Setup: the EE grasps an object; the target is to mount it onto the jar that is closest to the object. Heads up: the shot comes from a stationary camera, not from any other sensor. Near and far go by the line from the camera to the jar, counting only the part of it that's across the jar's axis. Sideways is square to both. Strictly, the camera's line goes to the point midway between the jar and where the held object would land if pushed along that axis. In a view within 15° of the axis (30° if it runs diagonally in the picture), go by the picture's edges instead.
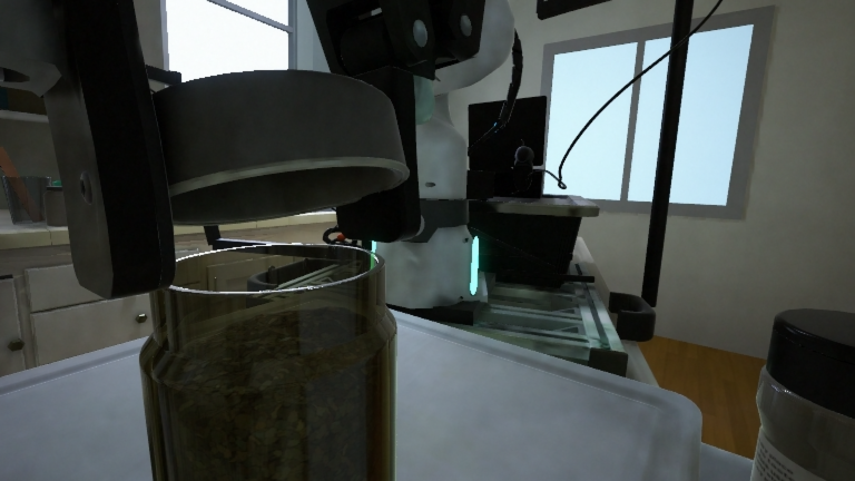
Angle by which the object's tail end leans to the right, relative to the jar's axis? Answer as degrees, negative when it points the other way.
-9
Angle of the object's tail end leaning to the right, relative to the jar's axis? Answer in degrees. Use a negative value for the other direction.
-9
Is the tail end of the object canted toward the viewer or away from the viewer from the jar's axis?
Away
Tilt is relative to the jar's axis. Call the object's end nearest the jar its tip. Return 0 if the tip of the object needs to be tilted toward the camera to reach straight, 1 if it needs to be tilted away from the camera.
1
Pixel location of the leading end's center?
(288, 200)
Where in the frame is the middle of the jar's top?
(278, 262)
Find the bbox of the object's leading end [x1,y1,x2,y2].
[133, 164, 410, 227]
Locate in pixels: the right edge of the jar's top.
(383, 255)
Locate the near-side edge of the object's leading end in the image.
(282, 170)
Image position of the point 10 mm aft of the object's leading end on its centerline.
(276, 146)
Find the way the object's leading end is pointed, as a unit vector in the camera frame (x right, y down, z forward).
[0.21, 0.98, 0.00]
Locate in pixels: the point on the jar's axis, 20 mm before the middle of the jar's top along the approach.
(272, 150)
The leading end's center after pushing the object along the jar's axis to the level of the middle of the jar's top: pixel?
(290, 261)
